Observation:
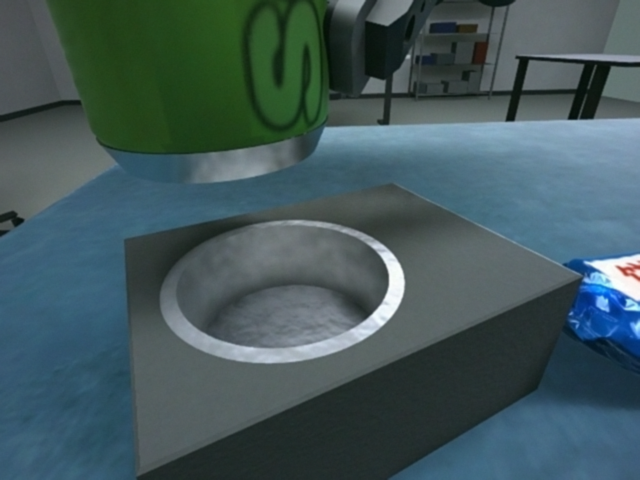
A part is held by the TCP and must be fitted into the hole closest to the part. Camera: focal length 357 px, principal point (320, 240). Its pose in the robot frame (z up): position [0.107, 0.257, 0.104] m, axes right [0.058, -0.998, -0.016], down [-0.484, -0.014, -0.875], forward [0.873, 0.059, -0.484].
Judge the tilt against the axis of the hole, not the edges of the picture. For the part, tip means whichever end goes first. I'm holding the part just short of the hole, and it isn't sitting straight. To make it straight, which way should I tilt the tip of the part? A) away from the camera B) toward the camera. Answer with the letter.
B
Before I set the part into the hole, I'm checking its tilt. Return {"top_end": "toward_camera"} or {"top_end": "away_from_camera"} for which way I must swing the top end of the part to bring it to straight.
{"top_end": "away_from_camera"}
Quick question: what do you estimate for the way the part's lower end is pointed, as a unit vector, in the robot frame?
[0.03, -0.02, -1.00]
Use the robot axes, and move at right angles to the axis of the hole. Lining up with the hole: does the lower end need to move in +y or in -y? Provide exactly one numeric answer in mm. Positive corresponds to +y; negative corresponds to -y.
-14.6
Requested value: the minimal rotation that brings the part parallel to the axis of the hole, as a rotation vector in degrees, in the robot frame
[1, 2, 0]
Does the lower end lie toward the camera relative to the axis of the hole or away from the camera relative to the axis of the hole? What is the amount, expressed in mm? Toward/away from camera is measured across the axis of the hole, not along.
Away, 9.9 mm
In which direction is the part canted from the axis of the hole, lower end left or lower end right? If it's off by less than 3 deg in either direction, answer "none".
none
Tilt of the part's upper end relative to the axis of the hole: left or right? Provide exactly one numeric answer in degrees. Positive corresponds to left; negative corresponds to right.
1.4
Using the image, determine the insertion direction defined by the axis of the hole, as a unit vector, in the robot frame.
[0.00, 0.00, -1.00]
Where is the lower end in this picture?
(223, 148)
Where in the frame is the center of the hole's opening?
(284, 271)
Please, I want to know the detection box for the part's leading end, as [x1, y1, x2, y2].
[118, 125, 319, 184]
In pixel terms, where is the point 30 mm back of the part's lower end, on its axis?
(199, 10)
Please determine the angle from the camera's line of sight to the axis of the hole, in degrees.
56.3 deg
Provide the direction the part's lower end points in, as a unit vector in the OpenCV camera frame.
[0.04, 0.86, 0.51]
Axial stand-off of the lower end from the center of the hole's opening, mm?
33.5 mm
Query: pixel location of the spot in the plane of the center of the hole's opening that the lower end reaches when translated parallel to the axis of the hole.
(240, 258)
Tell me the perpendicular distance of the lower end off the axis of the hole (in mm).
15.9 mm
